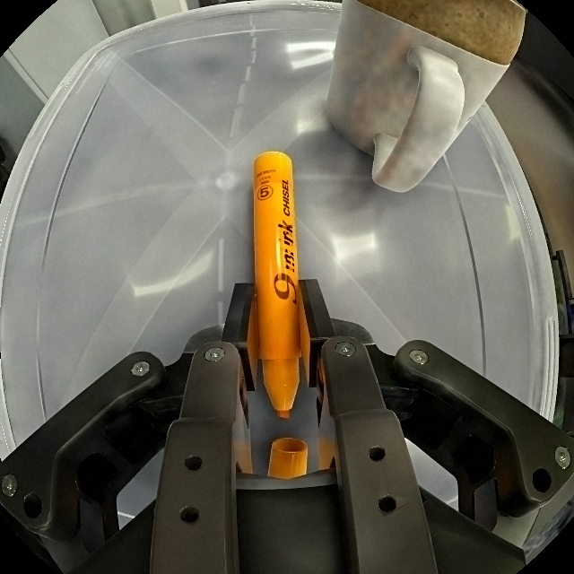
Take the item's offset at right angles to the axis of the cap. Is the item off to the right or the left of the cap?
It's off to the left.

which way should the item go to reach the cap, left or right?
right

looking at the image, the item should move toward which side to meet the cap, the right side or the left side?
the right side

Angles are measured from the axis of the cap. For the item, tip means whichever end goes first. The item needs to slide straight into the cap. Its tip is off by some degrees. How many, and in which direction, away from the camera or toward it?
1.8 degrees, toward the camera.

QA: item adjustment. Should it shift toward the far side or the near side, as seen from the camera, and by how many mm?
Far side, 8 mm

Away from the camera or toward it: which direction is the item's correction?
Away from the camera.

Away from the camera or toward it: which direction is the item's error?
Toward the camera.

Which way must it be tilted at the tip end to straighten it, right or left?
left

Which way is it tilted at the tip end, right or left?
right
